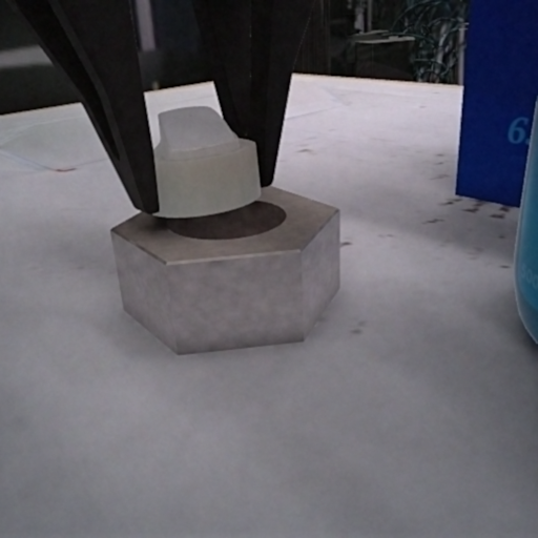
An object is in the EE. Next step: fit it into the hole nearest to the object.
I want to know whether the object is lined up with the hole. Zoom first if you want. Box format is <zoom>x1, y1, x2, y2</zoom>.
<zoom>80, 0, 380, 300</zoom>
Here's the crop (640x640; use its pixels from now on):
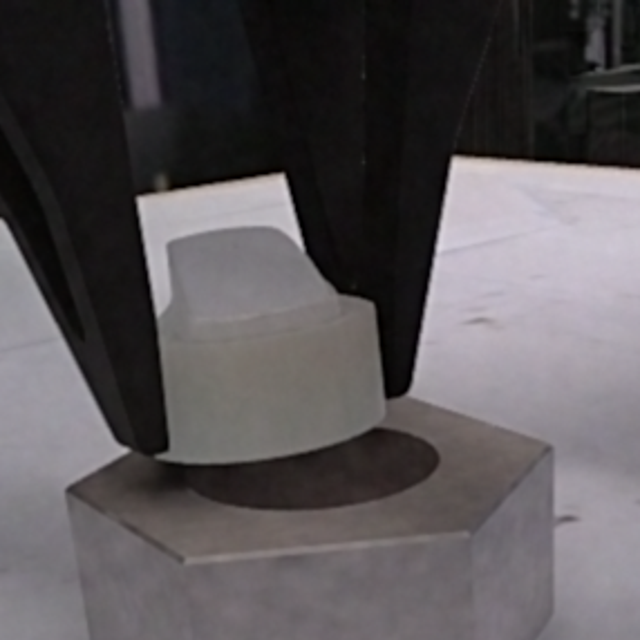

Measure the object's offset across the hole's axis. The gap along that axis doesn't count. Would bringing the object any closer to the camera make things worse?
No

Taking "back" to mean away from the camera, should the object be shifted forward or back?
forward

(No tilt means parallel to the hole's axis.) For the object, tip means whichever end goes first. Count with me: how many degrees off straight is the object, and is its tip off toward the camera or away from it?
3.5 degrees, toward the camera.

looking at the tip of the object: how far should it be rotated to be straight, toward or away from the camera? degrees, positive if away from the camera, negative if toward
+3.5°

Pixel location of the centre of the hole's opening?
(313, 463)

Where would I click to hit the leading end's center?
(266, 427)

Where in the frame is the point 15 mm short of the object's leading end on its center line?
(247, 313)

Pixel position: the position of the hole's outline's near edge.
(319, 510)

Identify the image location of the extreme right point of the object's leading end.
(386, 410)

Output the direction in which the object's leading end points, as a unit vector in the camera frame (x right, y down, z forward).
[0.12, 0.92, 0.36]

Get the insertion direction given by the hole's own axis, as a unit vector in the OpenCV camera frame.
[0.05, 0.91, 0.41]

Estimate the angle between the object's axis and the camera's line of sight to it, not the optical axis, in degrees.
76.0°

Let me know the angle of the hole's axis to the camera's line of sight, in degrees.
70.7°

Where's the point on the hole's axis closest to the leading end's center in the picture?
(310, 428)

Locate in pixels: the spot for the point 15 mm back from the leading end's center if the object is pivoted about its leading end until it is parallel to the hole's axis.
(255, 313)

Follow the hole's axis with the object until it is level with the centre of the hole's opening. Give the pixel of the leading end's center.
(269, 462)

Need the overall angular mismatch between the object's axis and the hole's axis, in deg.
5.1°
